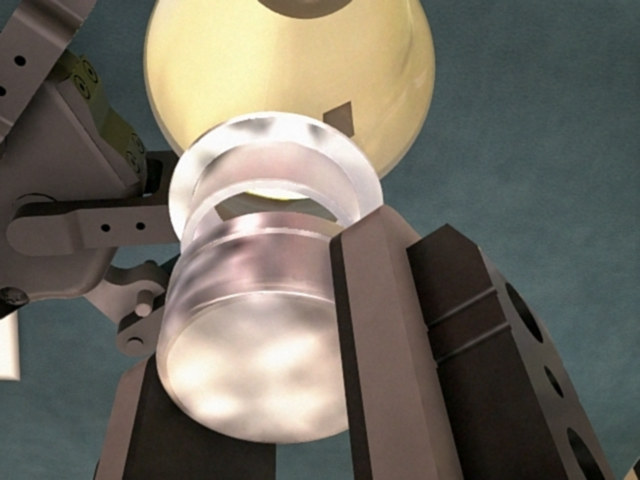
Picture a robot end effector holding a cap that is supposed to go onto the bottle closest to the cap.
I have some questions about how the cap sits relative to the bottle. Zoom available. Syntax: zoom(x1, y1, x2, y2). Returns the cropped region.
zoom(130, 60, 520, 450)
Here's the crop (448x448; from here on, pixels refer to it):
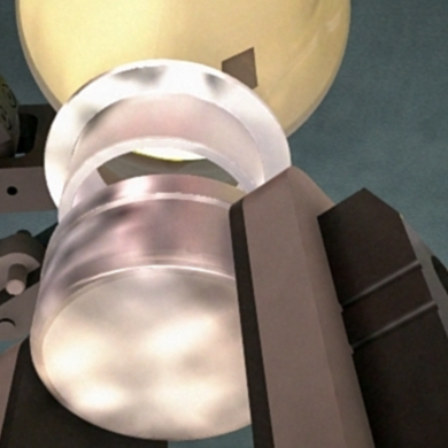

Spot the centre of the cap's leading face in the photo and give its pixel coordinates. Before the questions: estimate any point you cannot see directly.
(173, 276)

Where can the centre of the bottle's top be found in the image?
(162, 227)

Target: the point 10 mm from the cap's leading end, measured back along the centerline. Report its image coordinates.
(170, 345)

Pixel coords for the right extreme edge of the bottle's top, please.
(267, 235)

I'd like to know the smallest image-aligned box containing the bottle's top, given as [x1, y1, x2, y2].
[56, 137, 266, 303]

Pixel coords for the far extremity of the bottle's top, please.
(158, 304)

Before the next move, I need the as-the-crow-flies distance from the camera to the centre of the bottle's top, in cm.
8.6 cm

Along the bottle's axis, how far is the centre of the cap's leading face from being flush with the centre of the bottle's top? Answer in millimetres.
7.6 mm

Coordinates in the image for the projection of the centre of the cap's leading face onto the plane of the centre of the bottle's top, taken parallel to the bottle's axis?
(176, 233)

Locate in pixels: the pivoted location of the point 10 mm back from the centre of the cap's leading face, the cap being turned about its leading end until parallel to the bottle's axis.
(170, 343)

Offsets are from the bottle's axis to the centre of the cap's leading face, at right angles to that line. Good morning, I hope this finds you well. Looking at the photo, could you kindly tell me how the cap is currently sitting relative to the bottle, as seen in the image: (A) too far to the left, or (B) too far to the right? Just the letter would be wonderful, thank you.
B

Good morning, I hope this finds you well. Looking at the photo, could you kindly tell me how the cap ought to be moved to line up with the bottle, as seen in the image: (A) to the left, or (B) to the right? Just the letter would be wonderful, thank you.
A

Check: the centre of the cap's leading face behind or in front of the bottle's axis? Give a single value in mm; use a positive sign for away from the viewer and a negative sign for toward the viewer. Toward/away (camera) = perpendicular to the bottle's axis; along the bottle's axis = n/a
0.6

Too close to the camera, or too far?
Too far.

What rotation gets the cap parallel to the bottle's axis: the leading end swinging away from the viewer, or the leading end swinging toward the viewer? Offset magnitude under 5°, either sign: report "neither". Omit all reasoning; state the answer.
neither

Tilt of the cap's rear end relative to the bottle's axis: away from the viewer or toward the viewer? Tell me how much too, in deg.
Away, 1°

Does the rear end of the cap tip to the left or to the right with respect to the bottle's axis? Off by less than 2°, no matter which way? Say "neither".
neither

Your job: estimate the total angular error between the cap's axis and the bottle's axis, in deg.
1°
